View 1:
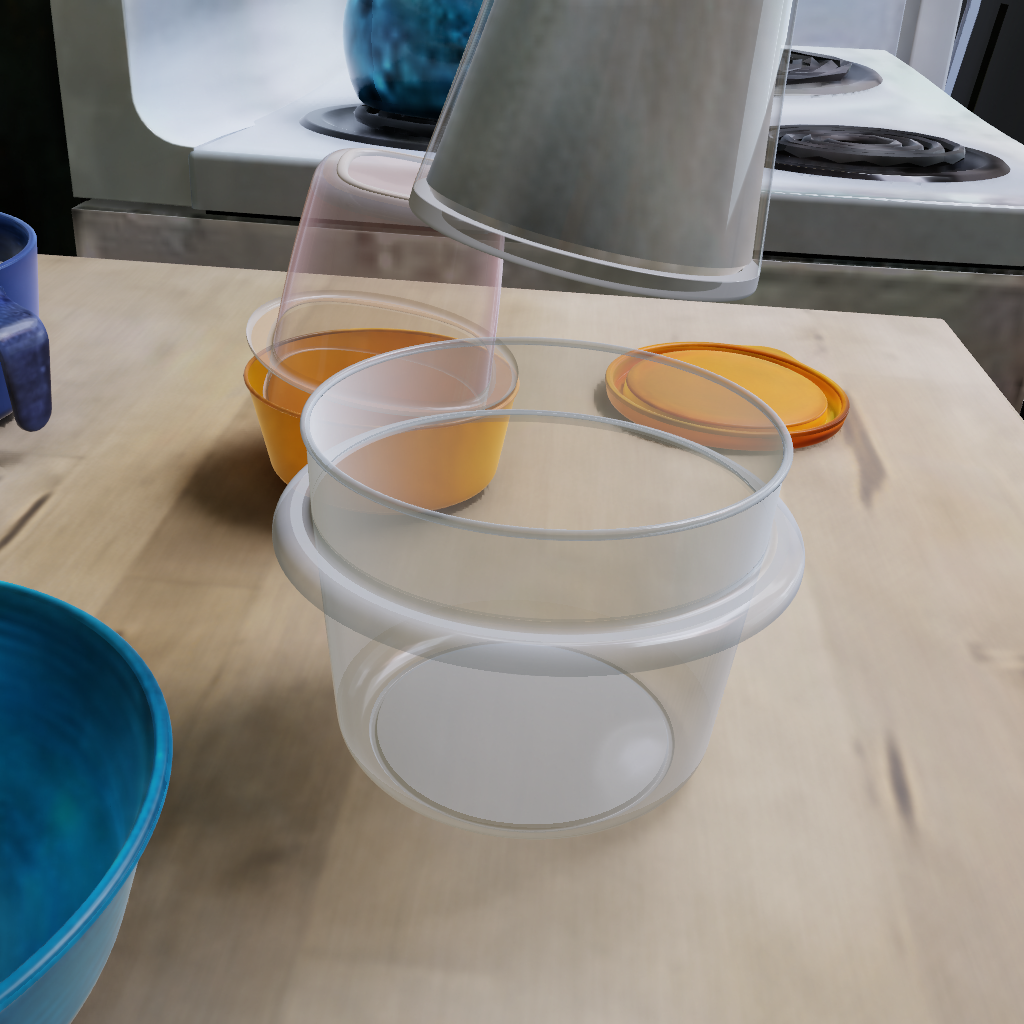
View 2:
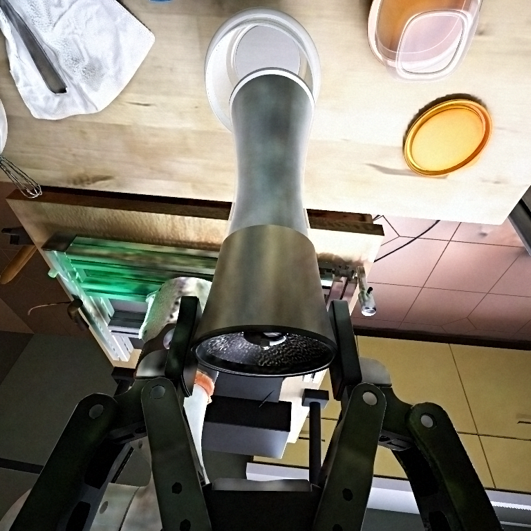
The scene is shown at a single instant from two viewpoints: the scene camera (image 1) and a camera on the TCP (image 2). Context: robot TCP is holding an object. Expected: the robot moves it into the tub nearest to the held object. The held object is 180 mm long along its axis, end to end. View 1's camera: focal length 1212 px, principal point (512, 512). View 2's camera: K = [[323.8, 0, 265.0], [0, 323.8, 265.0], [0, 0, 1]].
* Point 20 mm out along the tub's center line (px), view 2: (256, 100)
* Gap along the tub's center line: 28.1 mm
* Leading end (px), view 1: (582, 244)
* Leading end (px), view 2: (271, 111)

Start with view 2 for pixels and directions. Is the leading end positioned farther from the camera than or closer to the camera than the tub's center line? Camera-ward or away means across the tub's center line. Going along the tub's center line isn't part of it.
Farther

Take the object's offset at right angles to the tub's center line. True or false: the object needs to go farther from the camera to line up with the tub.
False
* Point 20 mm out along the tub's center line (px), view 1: (554, 310)
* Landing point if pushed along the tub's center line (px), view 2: (274, 97)
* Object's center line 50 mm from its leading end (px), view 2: (270, 156)

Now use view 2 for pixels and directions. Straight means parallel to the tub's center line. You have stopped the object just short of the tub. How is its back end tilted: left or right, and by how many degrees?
Right, 6.4°

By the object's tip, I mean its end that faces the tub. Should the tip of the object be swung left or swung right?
It should be swung right.

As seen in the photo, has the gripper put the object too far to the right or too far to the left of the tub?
It has put it too far to the right.

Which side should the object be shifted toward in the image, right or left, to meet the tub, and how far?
Left, 13.0 mm
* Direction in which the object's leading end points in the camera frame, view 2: [0.03, -0.84, 0.55]
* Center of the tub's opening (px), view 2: (259, 90)
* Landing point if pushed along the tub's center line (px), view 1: (570, 394)
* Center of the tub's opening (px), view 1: (546, 418)

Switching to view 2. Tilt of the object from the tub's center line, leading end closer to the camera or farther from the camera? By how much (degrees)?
Closer, 8.5°

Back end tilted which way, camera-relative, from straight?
Away from the camera.
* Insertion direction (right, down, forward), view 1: [-0.05, 0.88, 0.46]
